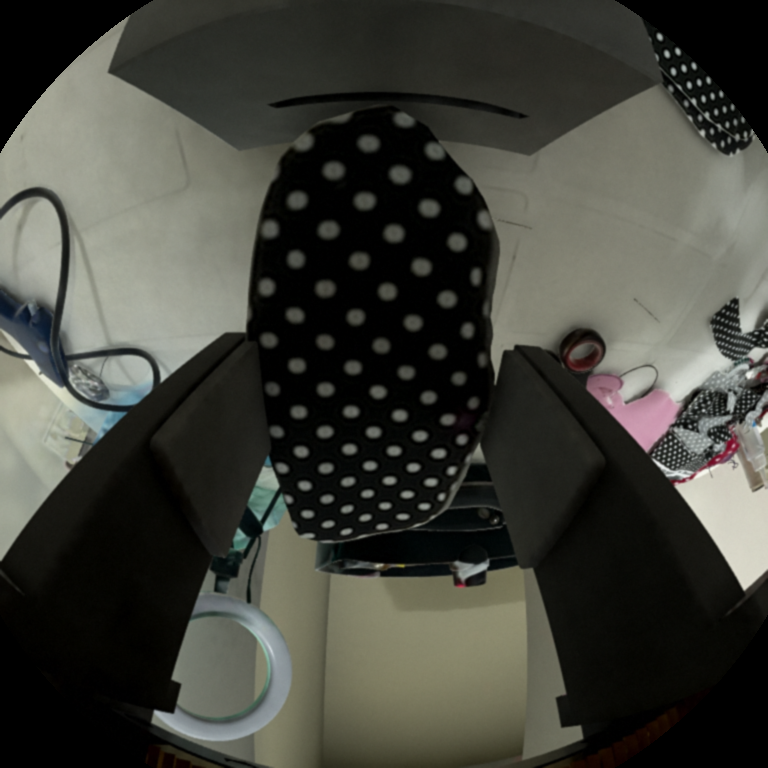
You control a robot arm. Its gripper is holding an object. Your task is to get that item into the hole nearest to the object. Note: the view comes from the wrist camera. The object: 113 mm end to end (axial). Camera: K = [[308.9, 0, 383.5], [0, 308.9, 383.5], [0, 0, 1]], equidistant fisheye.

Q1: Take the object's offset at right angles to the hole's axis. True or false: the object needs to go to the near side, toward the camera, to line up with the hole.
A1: True
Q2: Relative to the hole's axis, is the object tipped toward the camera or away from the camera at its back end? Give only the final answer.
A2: away
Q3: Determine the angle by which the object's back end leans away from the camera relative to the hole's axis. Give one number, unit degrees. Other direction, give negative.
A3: 7
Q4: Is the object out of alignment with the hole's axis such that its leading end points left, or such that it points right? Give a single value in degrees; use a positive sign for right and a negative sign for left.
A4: 1
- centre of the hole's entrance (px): [401, 97]
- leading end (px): [378, 105]
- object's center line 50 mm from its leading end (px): [372, 360]
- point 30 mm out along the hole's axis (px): [398, 254]
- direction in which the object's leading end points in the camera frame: [0.03, -0.88, -0.48]
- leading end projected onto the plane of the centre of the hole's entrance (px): [378, 100]
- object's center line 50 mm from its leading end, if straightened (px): [374, 371]
